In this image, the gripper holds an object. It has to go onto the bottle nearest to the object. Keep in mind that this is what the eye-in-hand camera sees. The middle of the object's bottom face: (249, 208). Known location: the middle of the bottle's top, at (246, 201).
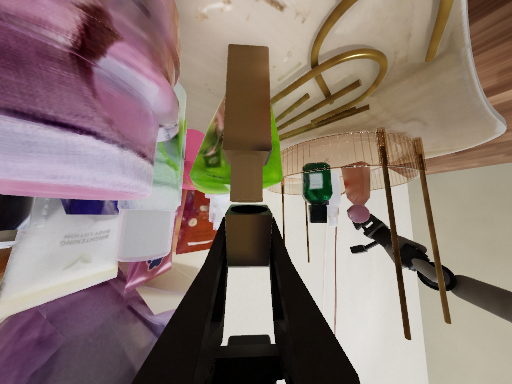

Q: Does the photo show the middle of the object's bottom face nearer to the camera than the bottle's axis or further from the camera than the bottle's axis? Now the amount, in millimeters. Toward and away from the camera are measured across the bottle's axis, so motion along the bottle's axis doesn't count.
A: Hard to tell from this view: probably between 8.0 mm nearer and 22.0 mm further. A closer look or another angle would help.
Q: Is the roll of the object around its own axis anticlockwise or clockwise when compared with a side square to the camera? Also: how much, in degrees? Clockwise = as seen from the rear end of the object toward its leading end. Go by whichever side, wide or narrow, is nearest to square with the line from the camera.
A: 0°
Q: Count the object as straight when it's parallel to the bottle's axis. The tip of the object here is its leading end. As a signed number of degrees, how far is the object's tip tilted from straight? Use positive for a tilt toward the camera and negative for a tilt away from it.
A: +16°
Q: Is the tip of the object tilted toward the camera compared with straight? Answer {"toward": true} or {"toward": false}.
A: {"toward": true}
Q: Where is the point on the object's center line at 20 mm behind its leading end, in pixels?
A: (248, 237)
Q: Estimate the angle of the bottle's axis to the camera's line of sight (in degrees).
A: 84
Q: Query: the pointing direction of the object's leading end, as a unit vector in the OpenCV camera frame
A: [0.02, -0.99, -0.11]
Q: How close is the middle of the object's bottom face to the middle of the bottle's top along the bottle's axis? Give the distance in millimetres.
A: 5.2 mm
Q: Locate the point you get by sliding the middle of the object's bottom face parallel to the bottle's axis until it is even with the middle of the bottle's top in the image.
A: (249, 200)
